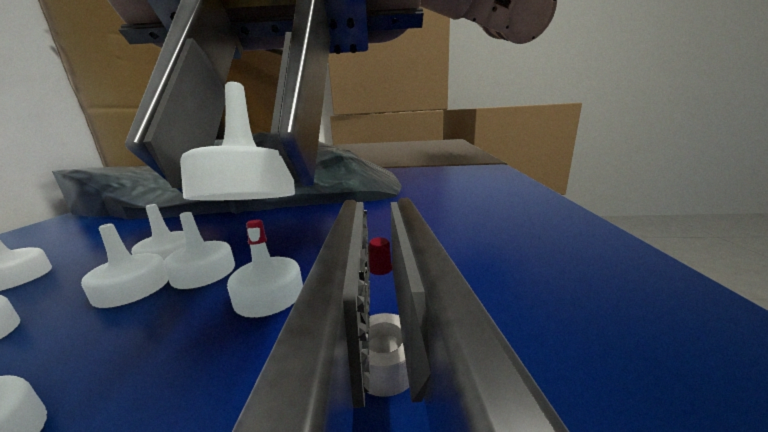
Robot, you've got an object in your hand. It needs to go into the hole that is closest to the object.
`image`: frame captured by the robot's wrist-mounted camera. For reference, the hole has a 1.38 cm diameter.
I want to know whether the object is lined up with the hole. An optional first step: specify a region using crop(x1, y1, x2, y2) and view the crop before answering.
crop(300, 200, 500, 400)
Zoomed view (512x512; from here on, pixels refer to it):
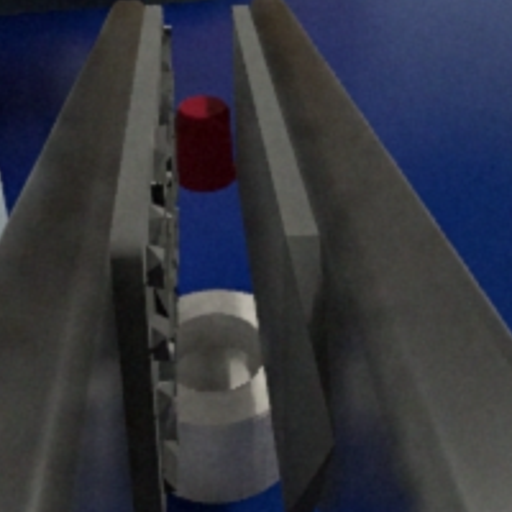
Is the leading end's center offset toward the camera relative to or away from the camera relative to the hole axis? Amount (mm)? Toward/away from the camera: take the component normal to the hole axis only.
6.4 mm away
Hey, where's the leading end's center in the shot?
x=205, y=174
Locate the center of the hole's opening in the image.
x=213, y=349
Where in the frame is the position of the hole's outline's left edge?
x=161, y=353
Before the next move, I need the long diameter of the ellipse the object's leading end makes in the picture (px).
63
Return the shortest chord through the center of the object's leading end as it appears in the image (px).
34
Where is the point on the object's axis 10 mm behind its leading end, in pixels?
x=202, y=106
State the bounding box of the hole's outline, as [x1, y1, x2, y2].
[161, 313, 265, 392]
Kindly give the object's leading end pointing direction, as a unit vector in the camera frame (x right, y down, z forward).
[0.03, 0.93, 0.37]
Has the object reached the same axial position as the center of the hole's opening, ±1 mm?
no
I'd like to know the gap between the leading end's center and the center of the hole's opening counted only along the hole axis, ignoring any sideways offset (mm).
22.8
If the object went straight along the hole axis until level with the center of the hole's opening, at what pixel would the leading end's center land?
x=214, y=315
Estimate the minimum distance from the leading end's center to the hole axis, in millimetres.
6.4
